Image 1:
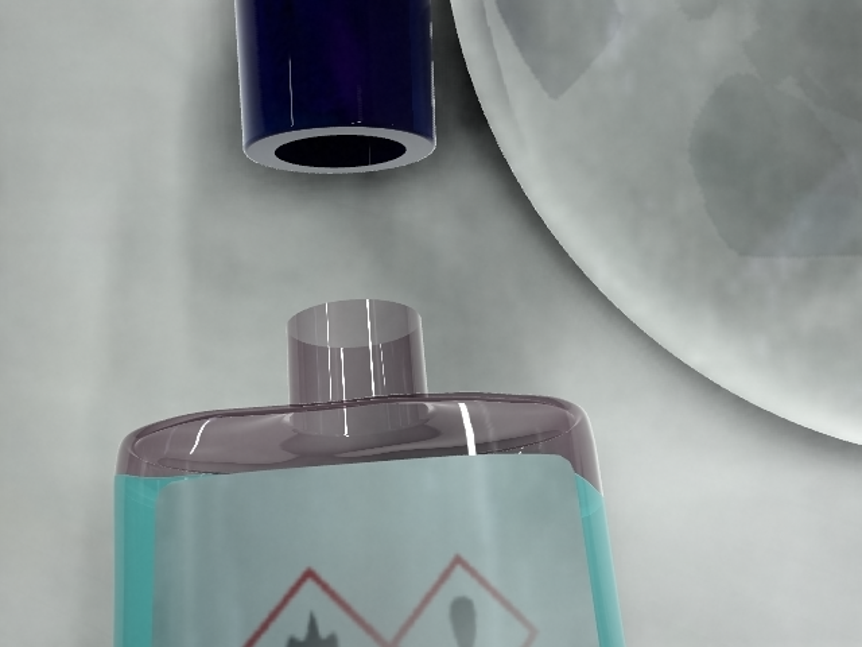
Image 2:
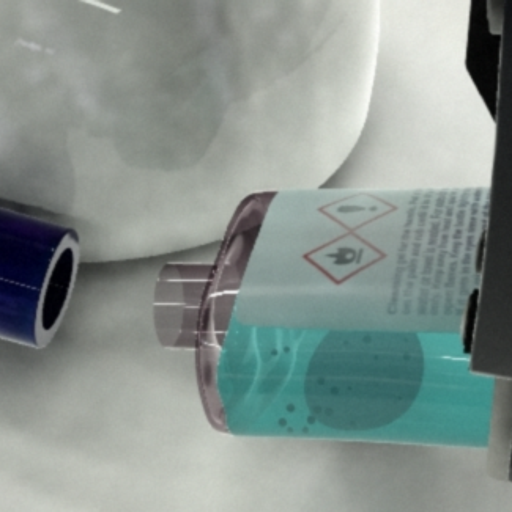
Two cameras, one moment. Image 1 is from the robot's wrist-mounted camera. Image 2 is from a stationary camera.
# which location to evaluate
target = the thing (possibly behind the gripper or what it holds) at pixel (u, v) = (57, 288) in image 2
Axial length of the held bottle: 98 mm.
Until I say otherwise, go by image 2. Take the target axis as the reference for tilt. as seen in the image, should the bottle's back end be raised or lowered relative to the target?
it should be lowered.
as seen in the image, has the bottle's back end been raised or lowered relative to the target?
it's been raised.
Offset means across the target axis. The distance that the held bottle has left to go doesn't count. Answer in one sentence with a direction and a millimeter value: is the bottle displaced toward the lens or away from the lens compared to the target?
It is displaced 1.7 mm toward the lens.
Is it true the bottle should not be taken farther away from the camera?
No
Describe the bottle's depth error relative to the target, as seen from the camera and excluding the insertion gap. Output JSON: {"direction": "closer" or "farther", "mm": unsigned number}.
{"direction": "closer", "mm": 1.7}
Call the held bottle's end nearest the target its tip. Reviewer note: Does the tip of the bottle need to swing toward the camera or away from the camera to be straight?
The tip needs to swing 12° toward the camera.
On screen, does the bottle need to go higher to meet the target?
No
